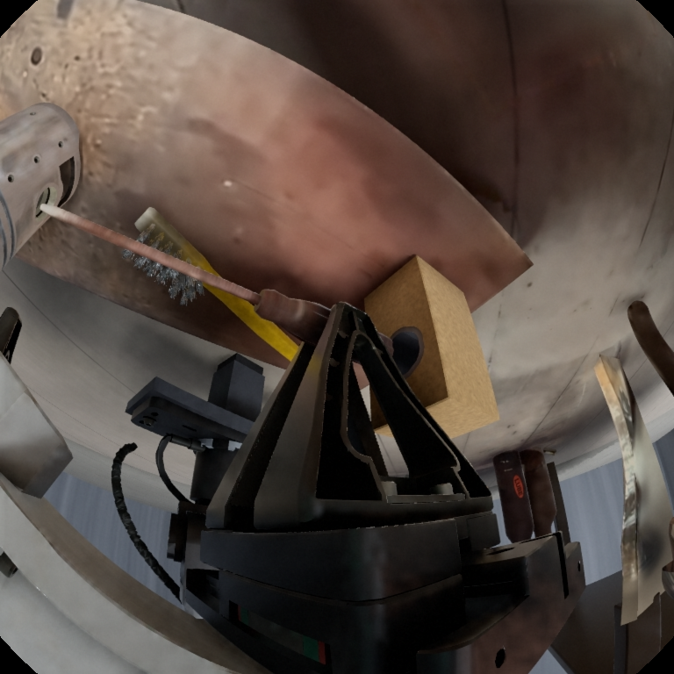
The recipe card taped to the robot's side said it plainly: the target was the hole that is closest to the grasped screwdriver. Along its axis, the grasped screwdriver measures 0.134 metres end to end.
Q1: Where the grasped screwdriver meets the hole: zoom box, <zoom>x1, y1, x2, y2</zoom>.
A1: <zoom>310, 240, 500, 430</zoom>
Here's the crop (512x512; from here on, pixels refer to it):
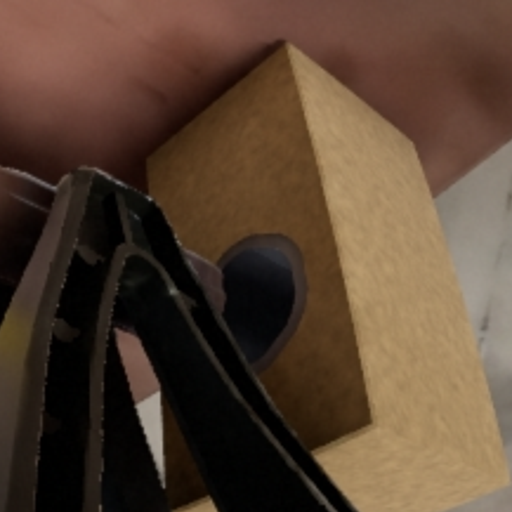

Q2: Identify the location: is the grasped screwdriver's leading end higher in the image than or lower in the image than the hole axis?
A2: Lower

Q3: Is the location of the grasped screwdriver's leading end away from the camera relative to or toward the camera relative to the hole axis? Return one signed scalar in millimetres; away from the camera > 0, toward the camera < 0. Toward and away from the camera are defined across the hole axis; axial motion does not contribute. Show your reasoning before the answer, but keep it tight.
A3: Leading end at (201, 310), hole at (244, 306)
Gap along the axis ≈ 4.4 mm
Pushed straight in, it lands at (222, 320)
Its miss has a component of 14.4 px away from the camera
Scale that way ≈ 4.25 px/mm
Offset = 14.4 / 4.25 = 3.4 mm
So: 3.4

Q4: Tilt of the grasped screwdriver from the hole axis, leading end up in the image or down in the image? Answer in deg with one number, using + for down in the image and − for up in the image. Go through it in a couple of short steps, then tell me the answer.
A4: Leading end at (201, 310)
30 mm back along its center line: (36, 238)
If it were straight, that would be at (36, 232)
The difference has a component of 5.5 px down in the image
At about 7.68 px/mm, that's 5.5 / 7.68 = 0.7 mm
Its rear end leans asin(0.7 / 30) = 1° that way, so its leading end points up in the image
So: -1

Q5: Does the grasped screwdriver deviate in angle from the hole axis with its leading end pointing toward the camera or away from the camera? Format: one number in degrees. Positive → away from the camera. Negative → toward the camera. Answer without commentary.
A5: 1

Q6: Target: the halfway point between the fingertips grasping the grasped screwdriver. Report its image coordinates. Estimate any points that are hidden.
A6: (73, 224)

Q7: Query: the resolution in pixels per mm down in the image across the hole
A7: 6.7

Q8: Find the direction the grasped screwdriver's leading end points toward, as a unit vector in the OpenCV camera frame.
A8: [0.80, 0.34, 0.50]
